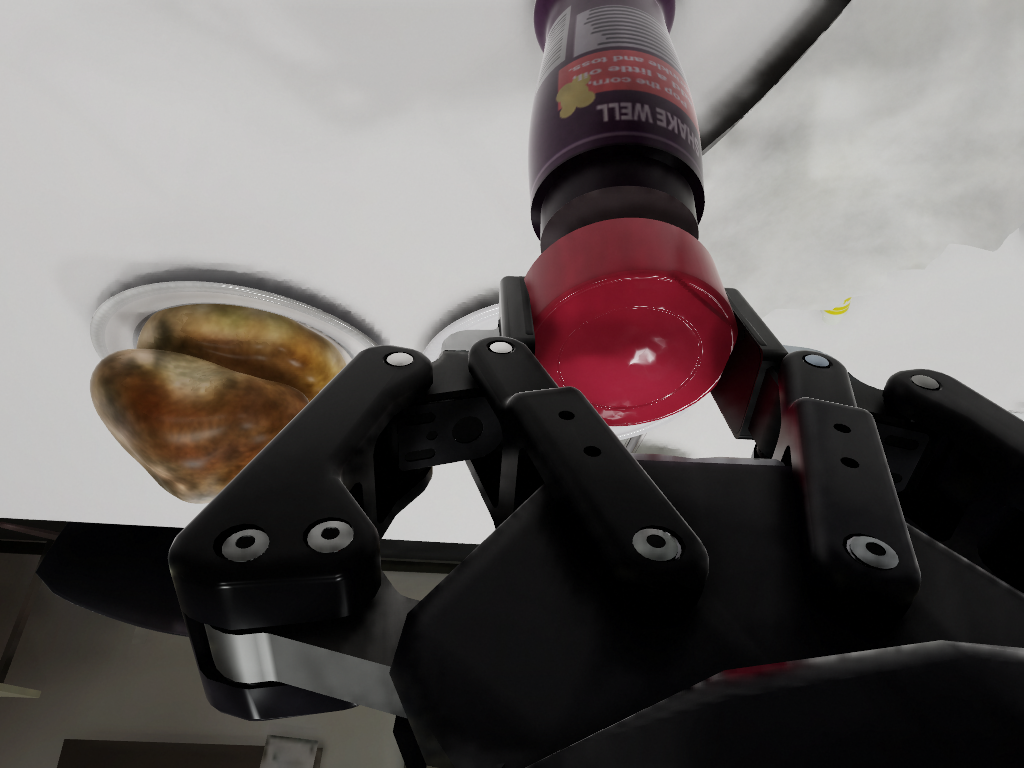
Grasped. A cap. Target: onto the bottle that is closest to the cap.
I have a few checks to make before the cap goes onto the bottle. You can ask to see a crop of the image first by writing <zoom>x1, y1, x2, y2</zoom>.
<zoom>440, 80, 770, 410</zoom>
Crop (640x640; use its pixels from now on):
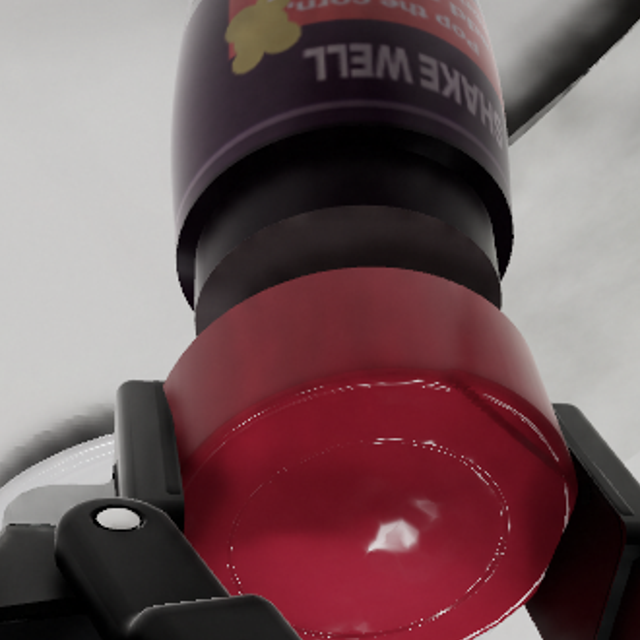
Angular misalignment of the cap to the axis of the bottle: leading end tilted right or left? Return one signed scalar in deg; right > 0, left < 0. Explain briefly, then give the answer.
Leading end at [343, 431]
20 mm back along its center line: [365, 540]
If it were straight, that would be at [352, 563]
The difference has a component of 14.6 px right
At about 8.48 px/mm, that's 14.6 / 8.48 = 1.7 mm
Its back end leans asin(1.7 / 20) = 5° that way, so its leading end points left
So: -5
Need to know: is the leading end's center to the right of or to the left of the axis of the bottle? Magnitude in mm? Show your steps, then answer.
Leading end at [343, 431], bottle at [345, 320]
Gap along the axis ≈ 21.2 mm
Pushed straight on, it lands at [336, 307]
Its miss has a component of 8.6 px left
Scale that way ≈ 7.35 px/mm
Offset = 8.6 / 7.35 = 1.2 mm
So: left, 1.2 mm
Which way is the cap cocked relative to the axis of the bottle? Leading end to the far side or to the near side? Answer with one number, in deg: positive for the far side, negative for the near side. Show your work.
Leading end at [343, 431]
20 mm back along its center line: [365, 540]
If it were straight, that would be at [352, 563]
The difference has a component of 18.6 px to the near side
At about 4.41 px/mm, that's 18.6 / 4.41 = 4.2 mm
Its back end leans asin(4.2 / 20) = 12° that way, so its leading end points to the far side
So: 12
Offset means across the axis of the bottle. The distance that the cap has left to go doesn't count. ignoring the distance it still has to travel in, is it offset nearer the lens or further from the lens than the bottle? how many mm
nearer the lens, 2.9 mm
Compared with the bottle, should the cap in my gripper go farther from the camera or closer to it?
It should go farther from the camera.
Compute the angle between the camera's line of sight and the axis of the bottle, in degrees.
48 degrees
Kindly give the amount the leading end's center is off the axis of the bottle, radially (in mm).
3.1 mm
